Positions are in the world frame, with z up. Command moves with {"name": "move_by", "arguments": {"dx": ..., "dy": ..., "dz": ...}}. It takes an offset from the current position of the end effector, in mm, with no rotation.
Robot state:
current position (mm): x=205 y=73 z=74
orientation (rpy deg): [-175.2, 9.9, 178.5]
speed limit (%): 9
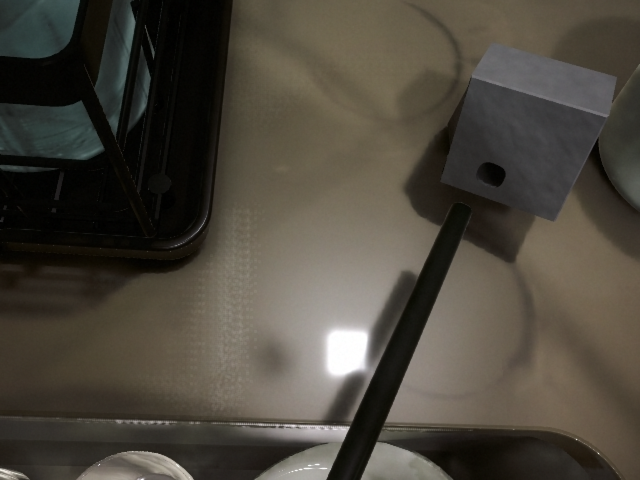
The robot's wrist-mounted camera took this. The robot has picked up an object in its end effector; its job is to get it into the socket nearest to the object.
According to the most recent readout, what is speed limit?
9%
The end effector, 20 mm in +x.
{"name": "move_by", "arguments": {"dx": 20, "dy": 0, "dz": 0}}
